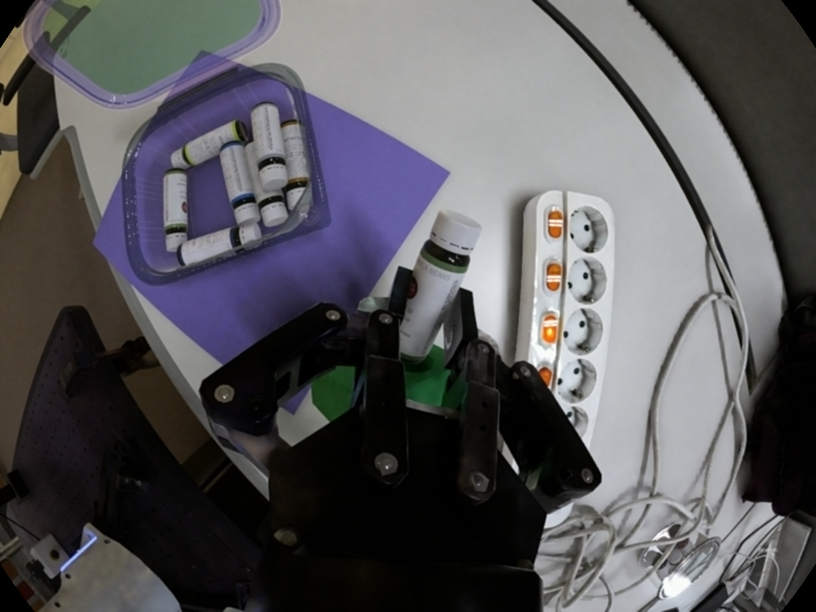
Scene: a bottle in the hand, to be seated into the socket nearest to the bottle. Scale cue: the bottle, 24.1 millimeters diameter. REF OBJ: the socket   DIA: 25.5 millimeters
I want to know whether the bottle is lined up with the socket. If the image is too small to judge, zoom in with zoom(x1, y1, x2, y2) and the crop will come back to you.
zoom(270, 160, 530, 420)
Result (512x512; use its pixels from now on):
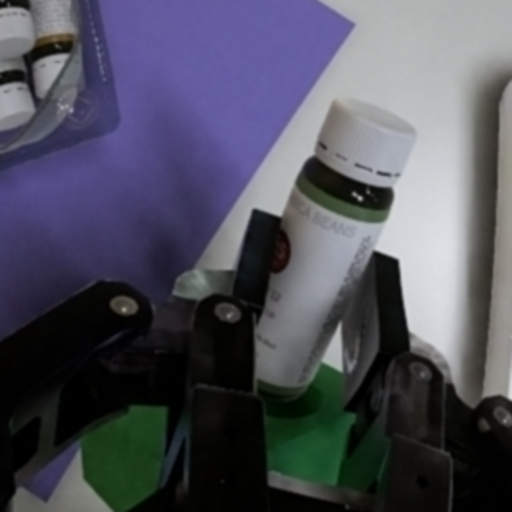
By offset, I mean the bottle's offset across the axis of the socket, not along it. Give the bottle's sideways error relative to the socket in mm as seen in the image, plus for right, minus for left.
-5 mm
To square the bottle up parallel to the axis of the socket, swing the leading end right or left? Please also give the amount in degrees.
right, 15°
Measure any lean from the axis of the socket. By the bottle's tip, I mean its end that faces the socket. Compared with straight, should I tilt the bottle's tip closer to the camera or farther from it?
Closer to the camera.
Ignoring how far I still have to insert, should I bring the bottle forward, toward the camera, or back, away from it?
I should bring it back.
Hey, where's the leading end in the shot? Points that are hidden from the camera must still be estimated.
[266, 376]
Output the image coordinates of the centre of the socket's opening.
[282, 396]
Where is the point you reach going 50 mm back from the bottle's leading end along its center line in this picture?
[332, 222]
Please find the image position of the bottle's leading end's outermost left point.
[228, 364]
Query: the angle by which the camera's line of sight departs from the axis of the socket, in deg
60°
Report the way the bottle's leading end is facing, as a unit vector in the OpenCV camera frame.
[-0.32, 0.82, 0.48]
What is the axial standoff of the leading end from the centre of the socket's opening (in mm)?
12 mm
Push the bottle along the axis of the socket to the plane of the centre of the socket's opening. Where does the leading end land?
[263, 411]
